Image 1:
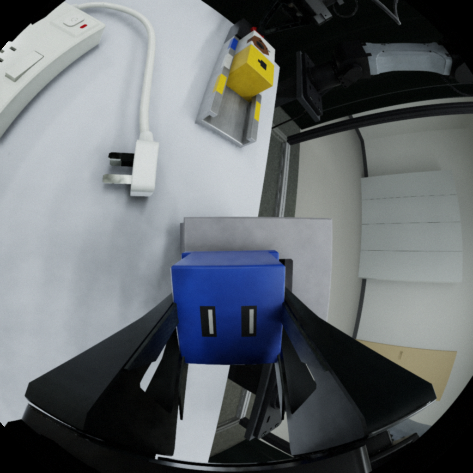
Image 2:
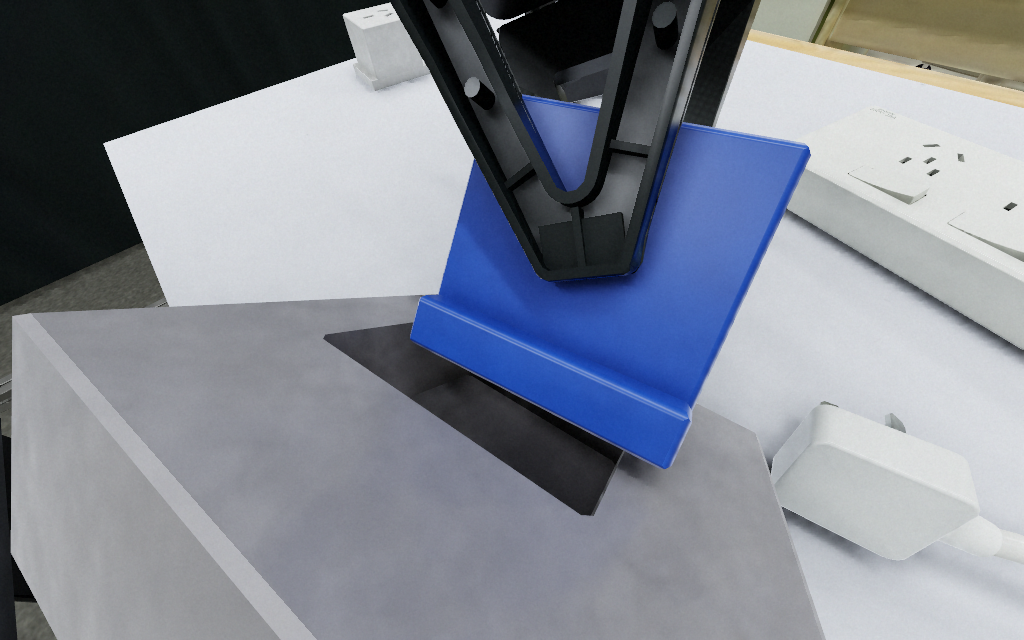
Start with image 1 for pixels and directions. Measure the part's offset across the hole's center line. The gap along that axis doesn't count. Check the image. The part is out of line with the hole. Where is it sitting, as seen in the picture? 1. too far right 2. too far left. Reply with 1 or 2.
2
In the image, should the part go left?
No
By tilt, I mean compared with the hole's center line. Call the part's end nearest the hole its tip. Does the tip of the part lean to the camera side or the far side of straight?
It leans to the camera side, by 3°.
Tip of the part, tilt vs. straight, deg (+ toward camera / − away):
3°
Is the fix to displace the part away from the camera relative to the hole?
Yes
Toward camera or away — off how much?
7.5 mm toward the camera.
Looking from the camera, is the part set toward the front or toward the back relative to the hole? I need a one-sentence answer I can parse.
It is set toward the front.
